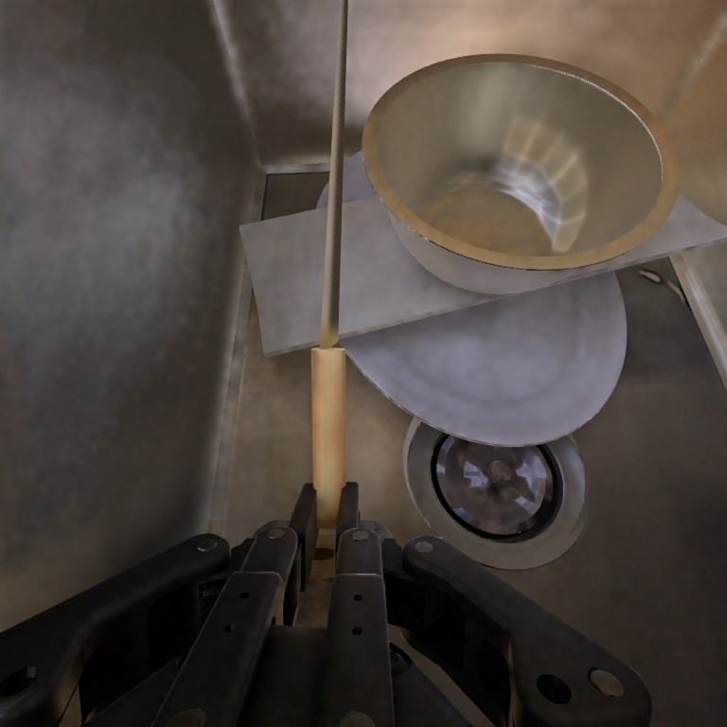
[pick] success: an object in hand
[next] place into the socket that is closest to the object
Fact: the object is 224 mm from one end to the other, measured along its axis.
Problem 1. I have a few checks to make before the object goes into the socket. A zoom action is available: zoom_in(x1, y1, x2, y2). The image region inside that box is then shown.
zoom_in(210, 400, 430, 620)
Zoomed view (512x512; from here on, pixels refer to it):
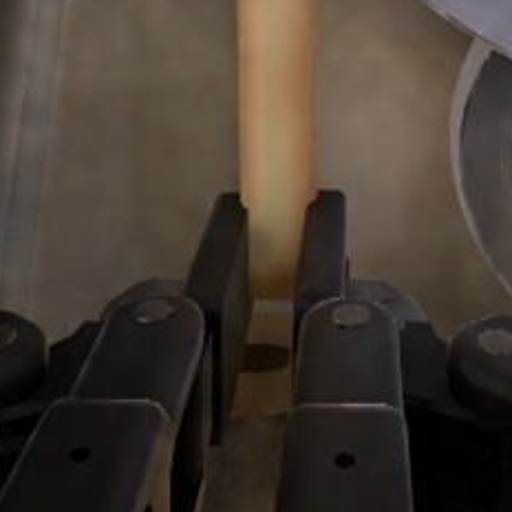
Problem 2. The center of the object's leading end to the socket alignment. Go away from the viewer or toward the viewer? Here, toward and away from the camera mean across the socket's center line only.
Toward
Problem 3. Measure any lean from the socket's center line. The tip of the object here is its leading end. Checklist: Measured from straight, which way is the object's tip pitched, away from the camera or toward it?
The tip is pitched 14° away from the camera.
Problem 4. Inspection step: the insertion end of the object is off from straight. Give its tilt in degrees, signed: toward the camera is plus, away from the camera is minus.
-14°
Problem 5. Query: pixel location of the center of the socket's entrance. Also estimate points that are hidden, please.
[247, 357]
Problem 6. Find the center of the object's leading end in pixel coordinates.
[279, 285]
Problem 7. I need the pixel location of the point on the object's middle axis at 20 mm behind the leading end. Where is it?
[281, 176]
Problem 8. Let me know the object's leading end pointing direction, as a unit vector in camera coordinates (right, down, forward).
[-0.03, 0.99, 0.15]
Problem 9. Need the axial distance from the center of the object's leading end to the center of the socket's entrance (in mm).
11
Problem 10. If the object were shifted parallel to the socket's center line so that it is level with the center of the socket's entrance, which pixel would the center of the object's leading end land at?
[279, 349]
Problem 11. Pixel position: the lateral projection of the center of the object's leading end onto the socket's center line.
[248, 291]
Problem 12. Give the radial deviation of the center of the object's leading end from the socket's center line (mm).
6
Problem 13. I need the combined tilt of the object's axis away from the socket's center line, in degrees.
14
